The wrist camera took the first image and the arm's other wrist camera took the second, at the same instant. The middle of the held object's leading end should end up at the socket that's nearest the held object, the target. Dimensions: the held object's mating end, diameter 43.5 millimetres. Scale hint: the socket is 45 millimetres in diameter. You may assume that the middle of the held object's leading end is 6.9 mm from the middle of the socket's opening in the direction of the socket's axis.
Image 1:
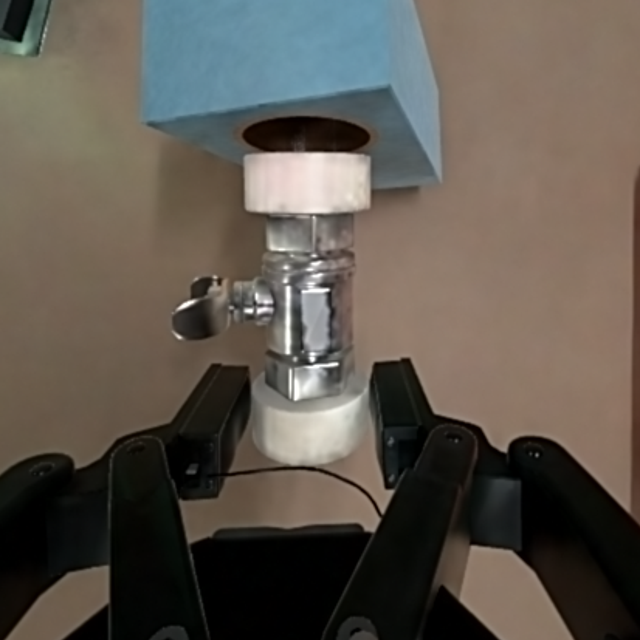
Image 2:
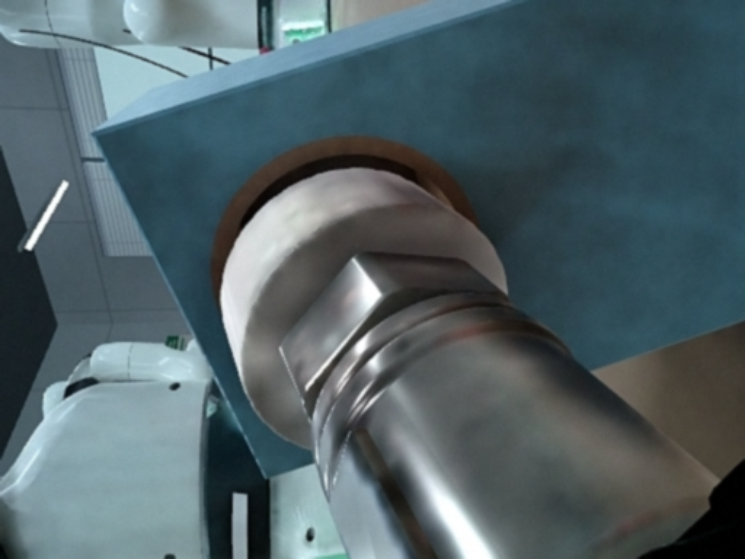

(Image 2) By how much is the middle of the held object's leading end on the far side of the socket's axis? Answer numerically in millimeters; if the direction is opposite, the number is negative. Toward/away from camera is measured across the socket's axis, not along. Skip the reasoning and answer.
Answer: -0.9
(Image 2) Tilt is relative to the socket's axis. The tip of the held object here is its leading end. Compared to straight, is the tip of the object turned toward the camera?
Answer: Yes
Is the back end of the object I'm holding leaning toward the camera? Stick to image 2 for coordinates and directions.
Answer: No.
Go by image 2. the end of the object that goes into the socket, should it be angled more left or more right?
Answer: right
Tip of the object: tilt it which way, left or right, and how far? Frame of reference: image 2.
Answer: 11.4° to the right
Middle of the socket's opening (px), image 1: (307, 139)
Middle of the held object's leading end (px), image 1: (308, 156)
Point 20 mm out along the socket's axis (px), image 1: (308, 194)
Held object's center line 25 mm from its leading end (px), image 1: (309, 227)
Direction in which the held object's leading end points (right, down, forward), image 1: [0.00, -0.99, -0.12]
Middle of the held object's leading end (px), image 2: (345, 287)
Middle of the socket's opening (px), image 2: (351, 273)
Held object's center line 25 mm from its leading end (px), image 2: (403, 365)
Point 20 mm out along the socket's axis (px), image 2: (367, 325)
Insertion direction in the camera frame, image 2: [-0.16, -0.43, 0.89]
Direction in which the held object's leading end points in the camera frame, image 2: [-0.37, -0.43, 0.83]
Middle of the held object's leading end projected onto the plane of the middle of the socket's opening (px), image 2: (341, 271)
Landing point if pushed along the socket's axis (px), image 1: (307, 137)
